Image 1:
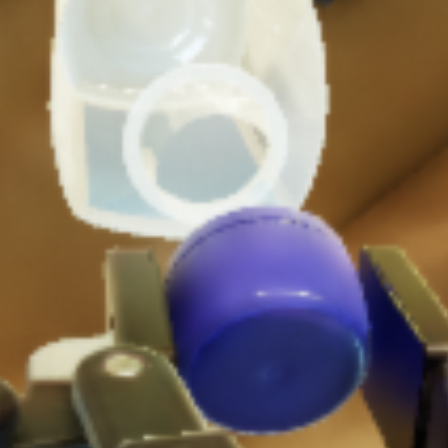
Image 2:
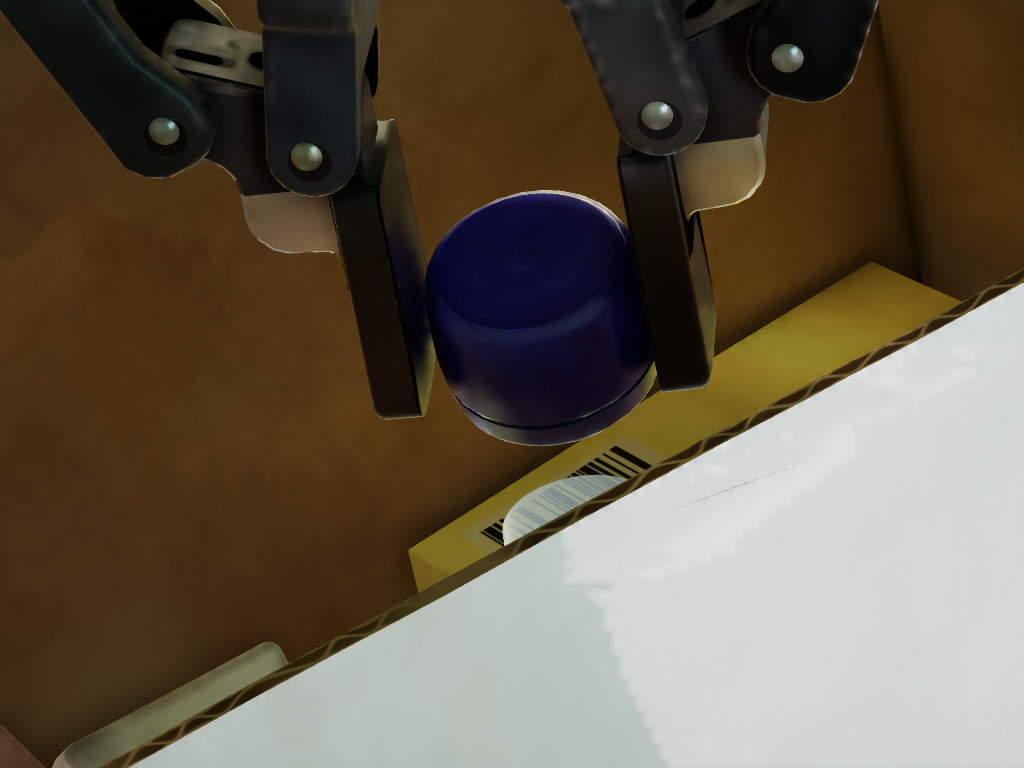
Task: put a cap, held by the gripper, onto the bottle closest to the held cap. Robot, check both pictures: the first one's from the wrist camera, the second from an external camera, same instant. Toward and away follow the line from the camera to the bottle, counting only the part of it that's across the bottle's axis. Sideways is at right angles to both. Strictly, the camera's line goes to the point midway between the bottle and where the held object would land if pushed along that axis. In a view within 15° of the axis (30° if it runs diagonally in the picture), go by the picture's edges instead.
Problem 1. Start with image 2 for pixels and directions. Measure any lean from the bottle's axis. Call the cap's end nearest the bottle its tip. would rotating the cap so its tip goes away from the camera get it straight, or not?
no
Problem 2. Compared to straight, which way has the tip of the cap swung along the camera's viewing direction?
Away from the camera
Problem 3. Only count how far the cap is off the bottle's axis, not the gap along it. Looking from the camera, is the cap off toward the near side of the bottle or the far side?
Near side
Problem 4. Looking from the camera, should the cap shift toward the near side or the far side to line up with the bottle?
Far side
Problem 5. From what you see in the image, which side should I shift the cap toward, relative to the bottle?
The left
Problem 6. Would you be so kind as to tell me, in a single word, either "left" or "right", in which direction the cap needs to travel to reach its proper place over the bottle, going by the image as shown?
left
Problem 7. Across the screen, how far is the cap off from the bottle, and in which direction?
1.4 mm to the right
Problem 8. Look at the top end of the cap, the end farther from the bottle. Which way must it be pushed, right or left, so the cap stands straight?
Right
